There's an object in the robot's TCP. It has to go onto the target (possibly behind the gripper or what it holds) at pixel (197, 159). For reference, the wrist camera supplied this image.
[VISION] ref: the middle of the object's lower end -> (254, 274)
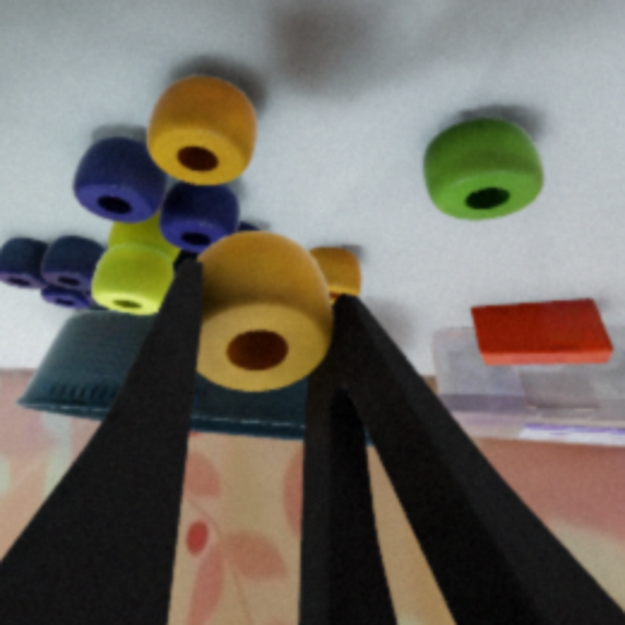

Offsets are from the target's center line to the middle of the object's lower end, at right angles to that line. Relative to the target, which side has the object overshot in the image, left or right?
Right

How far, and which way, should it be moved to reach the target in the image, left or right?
17.3 mm left

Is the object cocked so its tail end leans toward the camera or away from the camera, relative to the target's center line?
Toward

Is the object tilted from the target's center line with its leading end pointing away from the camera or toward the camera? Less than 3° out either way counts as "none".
Away

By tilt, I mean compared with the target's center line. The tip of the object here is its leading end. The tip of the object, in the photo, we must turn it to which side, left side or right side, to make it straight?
right

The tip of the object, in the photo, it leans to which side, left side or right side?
left
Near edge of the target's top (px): (198, 127)
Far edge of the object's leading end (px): (246, 316)
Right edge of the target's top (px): (246, 167)
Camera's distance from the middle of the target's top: 10.3 cm

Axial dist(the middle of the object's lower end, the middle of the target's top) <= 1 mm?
No
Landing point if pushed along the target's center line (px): (265, 167)
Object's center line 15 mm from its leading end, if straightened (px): (247, 350)
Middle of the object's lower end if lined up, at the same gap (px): (173, 266)
